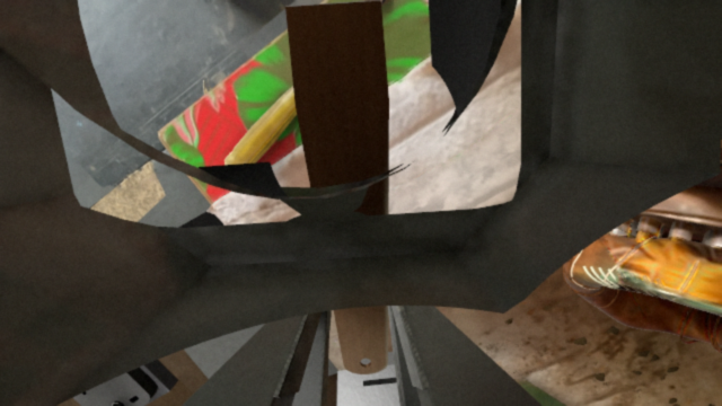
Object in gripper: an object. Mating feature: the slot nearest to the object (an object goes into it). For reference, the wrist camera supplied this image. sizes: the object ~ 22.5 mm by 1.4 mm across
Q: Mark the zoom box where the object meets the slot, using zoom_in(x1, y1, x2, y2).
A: zoom_in(270, 246, 430, 406)
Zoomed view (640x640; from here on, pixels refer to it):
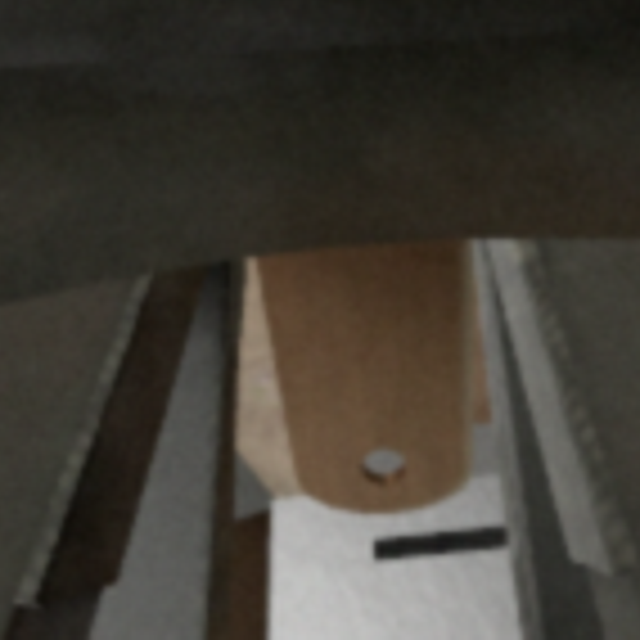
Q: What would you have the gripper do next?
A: Swing the object's rear end 10 degrees left and 7 degrees down in the image, pivoting on its leading end. Shift the object 1.8 mm right and 5.1 mm up in the image. Then guide it straight in.
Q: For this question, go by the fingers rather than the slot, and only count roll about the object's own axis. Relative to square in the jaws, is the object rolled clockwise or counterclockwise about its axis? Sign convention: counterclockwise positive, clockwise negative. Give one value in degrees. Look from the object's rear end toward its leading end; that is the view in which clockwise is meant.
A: 0
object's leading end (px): [388, 508]
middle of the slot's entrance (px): [449, 542]
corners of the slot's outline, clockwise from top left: [373, 539], [525, 523], [528, 545], [374, 561]
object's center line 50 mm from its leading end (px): [369, 300]
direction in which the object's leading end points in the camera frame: [0.05, 0.79, 0.62]
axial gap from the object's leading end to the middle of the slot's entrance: 35.5 mm
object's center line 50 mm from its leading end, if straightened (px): [282, 361]
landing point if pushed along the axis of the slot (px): [439, 580]
